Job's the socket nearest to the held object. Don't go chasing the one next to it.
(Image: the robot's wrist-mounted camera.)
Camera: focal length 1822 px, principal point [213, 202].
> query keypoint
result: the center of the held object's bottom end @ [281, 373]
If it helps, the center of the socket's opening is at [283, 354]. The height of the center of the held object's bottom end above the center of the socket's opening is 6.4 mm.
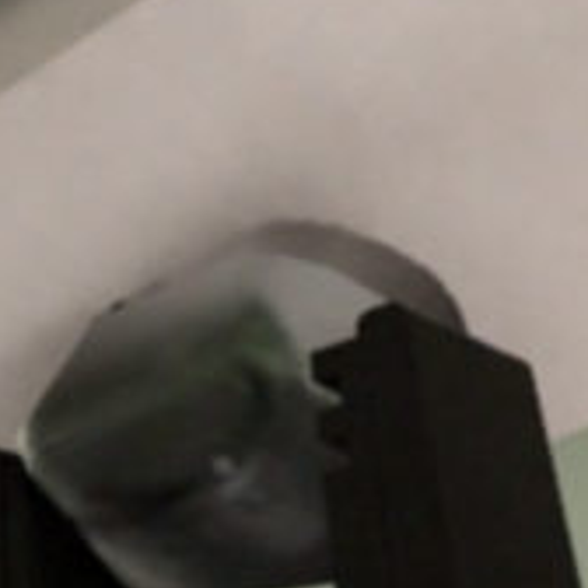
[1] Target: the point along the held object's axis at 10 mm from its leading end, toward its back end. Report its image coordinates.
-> [240, 461]

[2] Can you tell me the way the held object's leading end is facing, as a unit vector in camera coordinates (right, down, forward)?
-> [0.31, -0.54, 0.78]

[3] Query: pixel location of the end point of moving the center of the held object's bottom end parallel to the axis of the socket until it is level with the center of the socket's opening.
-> [286, 319]

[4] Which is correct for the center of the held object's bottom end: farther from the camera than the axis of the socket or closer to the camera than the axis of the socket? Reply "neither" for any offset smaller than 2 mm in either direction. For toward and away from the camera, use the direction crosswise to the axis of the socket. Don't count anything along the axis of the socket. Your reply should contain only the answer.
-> closer

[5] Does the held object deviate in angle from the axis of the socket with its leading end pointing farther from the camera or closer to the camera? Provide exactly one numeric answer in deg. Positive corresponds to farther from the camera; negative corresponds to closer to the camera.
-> 0.2

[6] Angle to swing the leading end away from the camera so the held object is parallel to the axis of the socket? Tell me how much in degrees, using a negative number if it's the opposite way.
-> -0.2
